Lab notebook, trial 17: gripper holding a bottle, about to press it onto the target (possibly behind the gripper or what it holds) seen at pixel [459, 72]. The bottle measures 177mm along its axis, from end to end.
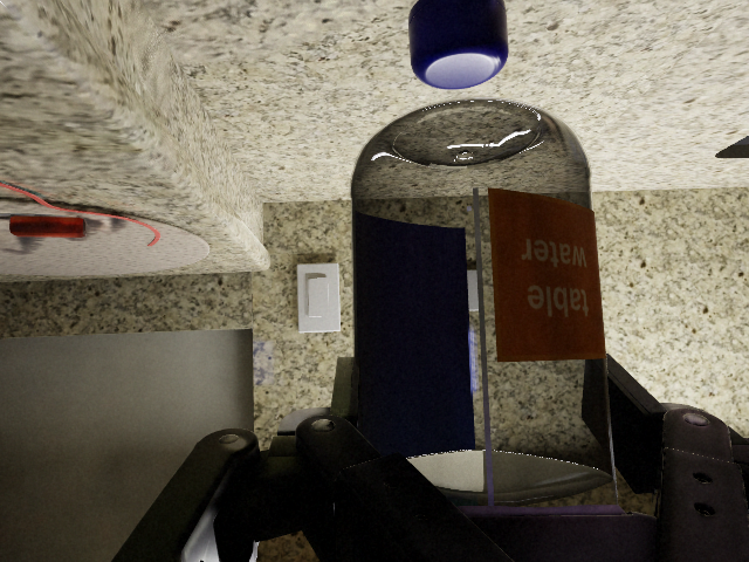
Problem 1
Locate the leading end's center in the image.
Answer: [464, 136]
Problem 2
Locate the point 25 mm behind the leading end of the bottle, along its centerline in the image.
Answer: [467, 217]
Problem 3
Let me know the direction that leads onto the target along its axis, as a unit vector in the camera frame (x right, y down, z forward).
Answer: [-0.04, -0.99, 0.14]
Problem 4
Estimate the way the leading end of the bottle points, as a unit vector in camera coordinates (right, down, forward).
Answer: [-0.02, -0.99, 0.14]
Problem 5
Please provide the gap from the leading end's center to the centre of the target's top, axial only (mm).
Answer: 22.8
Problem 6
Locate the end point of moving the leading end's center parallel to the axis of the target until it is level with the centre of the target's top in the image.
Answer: [459, 65]
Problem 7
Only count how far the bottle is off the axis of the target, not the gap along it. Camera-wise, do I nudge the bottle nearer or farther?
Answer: farther
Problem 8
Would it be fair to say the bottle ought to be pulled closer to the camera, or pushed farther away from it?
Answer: pushed
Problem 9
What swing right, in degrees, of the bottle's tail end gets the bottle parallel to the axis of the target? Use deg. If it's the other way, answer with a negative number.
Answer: 1
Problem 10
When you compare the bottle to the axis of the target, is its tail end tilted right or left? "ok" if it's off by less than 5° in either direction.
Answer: ok
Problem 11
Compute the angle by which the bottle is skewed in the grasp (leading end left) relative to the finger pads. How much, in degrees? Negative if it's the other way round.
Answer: 0
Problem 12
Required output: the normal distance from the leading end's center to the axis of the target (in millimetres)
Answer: 4.1
